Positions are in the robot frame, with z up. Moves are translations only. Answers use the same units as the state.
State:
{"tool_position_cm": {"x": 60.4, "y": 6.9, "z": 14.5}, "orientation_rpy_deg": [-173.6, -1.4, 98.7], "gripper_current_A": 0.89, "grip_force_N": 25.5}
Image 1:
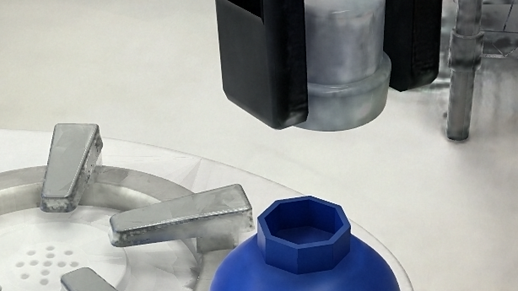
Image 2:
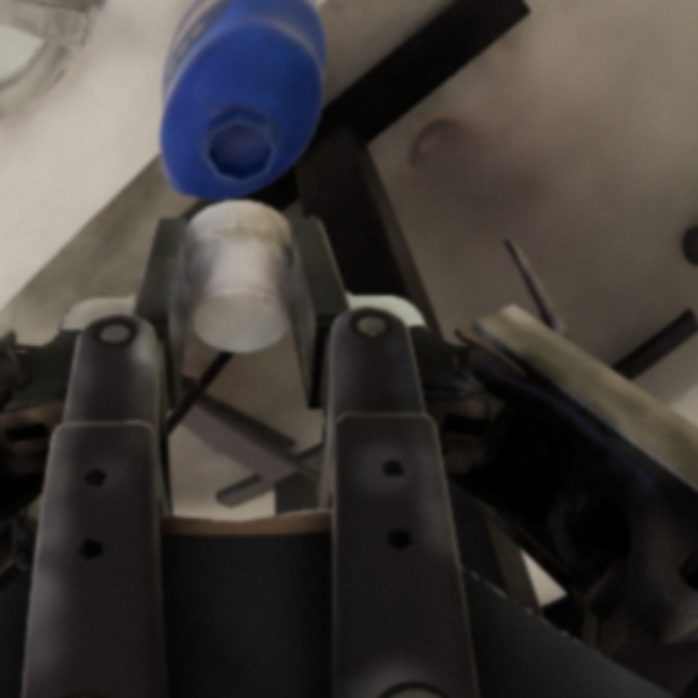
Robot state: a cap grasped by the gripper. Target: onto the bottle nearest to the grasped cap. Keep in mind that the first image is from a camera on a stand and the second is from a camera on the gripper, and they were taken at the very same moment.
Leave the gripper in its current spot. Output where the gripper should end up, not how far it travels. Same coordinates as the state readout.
{"x": 60.4, "y": 6.9, "z": 14.5}

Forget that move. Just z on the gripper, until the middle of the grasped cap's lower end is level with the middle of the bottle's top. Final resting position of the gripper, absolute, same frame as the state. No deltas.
{"x": 60.4, "y": 6.9, "z": 11.3}

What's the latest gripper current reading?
0.89 A
